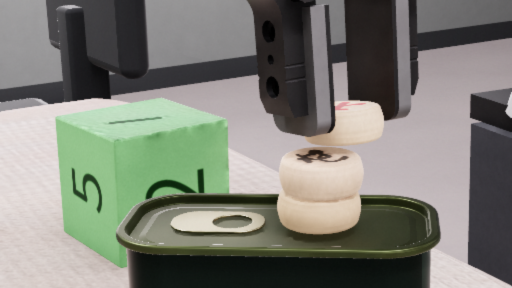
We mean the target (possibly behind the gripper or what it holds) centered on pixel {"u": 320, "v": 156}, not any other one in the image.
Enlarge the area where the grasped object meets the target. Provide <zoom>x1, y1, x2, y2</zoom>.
<zoom>250, 20, 440, 210</zoom>
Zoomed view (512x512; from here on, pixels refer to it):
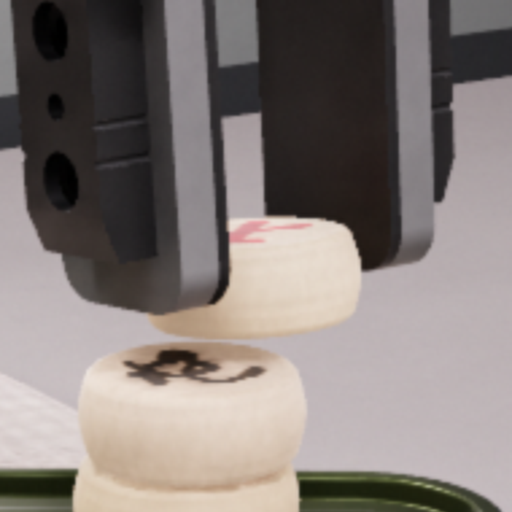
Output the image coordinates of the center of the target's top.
(190, 367)
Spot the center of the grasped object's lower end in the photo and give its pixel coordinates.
(252, 321)
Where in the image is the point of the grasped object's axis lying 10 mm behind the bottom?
(247, 233)
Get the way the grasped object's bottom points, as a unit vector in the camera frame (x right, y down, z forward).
[0.07, 0.98, 0.19]
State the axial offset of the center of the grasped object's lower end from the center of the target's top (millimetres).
2 mm
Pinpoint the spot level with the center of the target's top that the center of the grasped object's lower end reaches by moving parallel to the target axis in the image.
(252, 336)
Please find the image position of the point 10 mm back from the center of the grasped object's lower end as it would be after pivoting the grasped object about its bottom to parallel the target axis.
(251, 234)
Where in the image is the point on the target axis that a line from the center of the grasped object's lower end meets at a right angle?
(190, 351)
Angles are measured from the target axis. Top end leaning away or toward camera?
away
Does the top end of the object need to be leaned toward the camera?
Yes
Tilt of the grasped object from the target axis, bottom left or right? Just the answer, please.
right
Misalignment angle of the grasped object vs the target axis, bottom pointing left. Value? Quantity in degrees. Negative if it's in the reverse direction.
-3
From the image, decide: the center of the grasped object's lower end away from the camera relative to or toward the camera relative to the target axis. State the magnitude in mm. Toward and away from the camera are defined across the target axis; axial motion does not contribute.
away, 12 mm
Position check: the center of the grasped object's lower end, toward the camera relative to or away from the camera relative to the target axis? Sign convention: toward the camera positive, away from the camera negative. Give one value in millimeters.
-12
